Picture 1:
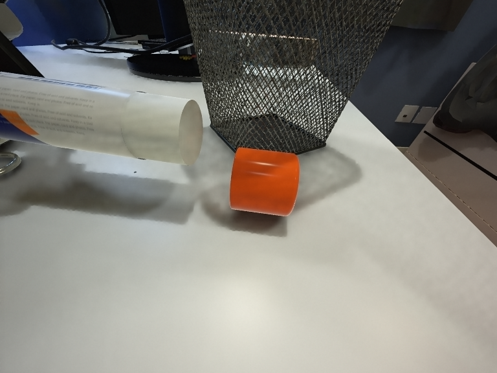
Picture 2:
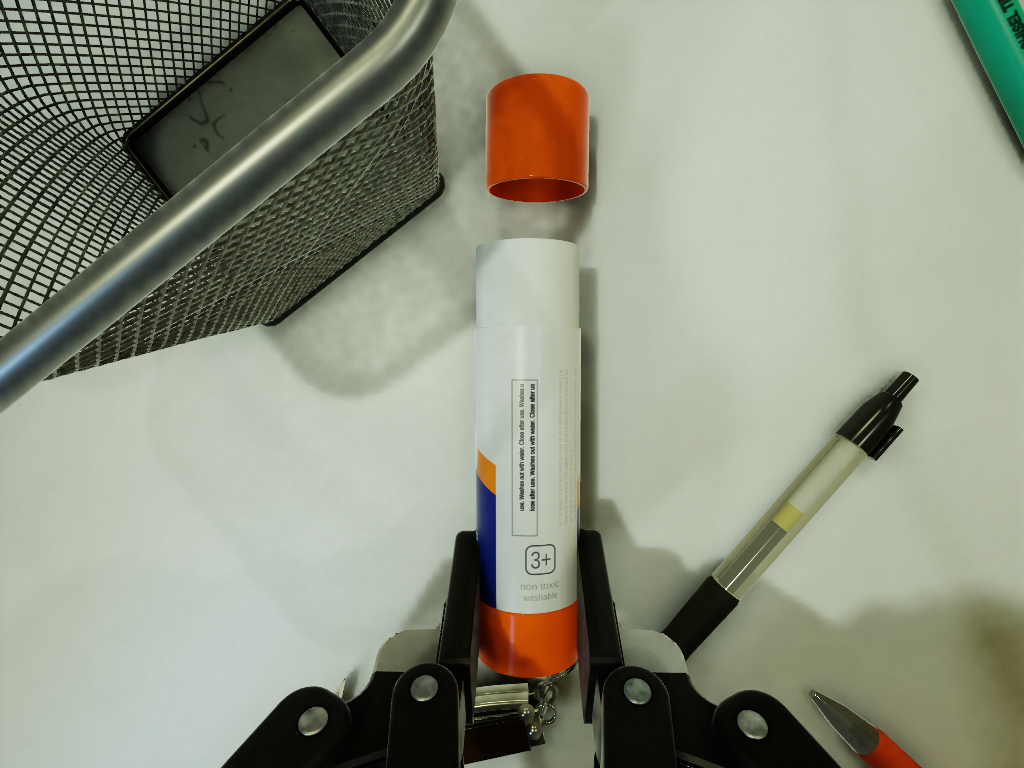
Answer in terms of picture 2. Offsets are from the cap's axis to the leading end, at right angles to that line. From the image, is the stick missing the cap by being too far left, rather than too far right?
Yes
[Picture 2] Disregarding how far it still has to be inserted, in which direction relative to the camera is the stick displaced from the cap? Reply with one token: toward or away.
toward
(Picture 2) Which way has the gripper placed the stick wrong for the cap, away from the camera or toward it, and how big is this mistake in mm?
Toward the camera, 17.7 mm.
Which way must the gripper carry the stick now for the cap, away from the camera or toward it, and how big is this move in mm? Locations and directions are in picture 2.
Away from the camera, 17.7 mm.
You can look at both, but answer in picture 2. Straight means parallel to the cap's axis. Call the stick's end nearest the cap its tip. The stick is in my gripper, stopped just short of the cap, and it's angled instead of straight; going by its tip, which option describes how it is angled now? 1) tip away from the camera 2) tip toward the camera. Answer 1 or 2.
1
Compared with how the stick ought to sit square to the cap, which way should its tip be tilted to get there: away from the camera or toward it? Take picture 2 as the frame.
Toward it
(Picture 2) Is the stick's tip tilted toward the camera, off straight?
No.
